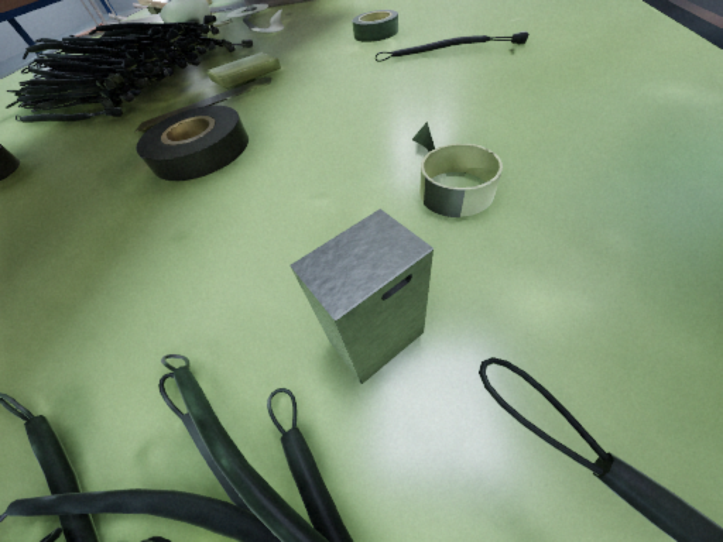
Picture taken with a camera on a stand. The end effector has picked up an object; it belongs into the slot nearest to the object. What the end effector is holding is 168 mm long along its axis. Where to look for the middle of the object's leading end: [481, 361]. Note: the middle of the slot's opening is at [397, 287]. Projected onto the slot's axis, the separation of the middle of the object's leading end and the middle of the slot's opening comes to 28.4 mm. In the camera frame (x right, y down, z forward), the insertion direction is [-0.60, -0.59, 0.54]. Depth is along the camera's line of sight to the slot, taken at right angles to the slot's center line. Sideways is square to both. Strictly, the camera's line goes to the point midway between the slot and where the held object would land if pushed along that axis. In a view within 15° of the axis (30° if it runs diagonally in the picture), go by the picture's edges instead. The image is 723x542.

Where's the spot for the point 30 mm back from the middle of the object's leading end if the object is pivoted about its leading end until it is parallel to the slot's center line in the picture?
[635, 502]
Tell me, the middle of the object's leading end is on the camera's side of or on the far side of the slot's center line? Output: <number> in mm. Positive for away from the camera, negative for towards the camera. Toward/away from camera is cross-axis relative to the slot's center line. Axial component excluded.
-4.0
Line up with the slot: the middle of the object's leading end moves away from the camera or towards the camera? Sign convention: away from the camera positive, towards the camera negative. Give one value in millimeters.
4.0
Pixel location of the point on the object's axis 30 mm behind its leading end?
[629, 484]
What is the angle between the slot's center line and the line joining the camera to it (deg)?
65°
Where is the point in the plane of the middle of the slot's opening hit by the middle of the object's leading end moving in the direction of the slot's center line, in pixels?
[394, 281]
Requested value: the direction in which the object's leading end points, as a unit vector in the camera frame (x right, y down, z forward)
[-0.70, -0.59, 0.40]
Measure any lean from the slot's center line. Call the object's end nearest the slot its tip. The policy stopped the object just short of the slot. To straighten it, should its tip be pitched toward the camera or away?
Its tip should be pitched away from the camera.
